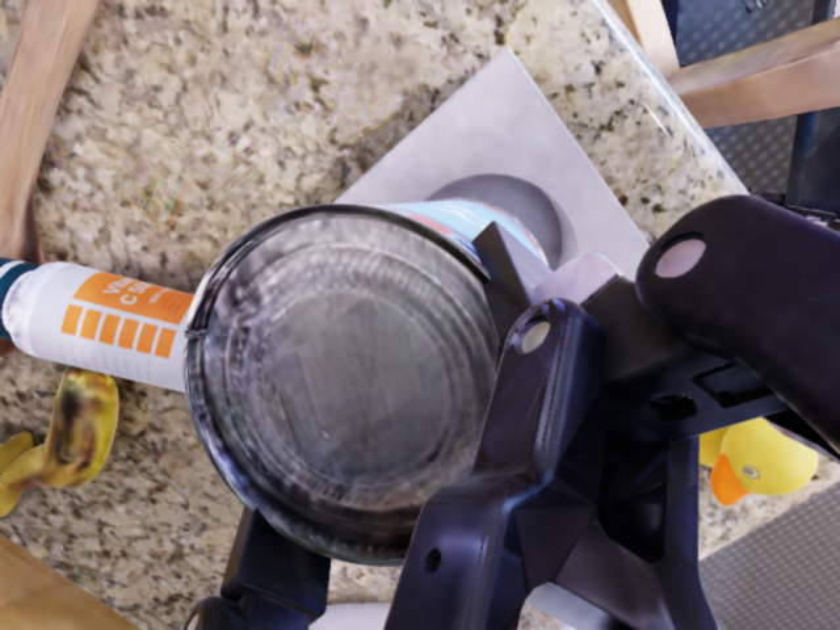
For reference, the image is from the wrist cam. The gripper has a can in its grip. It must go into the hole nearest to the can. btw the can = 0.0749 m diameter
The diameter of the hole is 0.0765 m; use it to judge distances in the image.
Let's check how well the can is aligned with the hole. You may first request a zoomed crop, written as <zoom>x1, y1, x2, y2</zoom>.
<zoom>150, 50, 670, 570</zoom>
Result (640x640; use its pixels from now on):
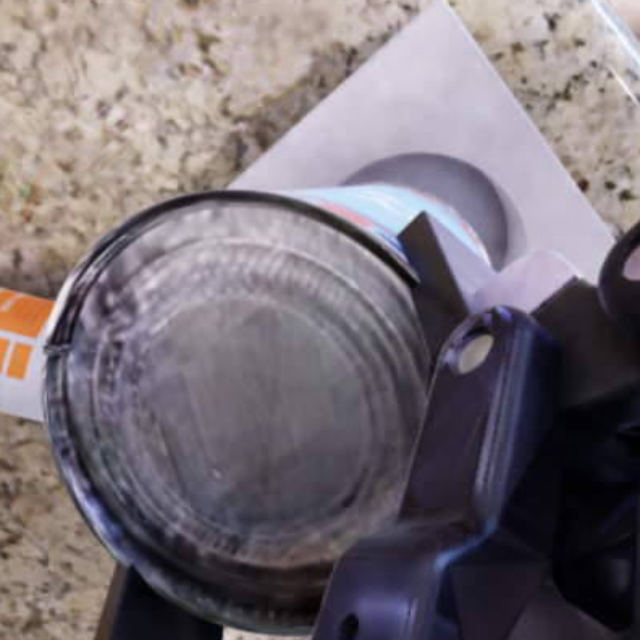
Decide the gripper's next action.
Tilt the can's rear end 11 deg to the right and 9 deg away from the viewer, pivoting on its leading end. Shift the can 13.7 mm to the right and 4.9 mm toward the viewer. Then slide it straight in.
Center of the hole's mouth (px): (415, 267)
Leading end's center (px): (377, 300)
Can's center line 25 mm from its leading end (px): (360, 316)
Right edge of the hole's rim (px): (528, 251)
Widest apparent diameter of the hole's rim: 225 px
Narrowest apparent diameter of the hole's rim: 214 px
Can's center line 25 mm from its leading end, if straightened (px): (378, 327)
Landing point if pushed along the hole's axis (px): (377, 286)
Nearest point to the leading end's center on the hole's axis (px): (418, 280)
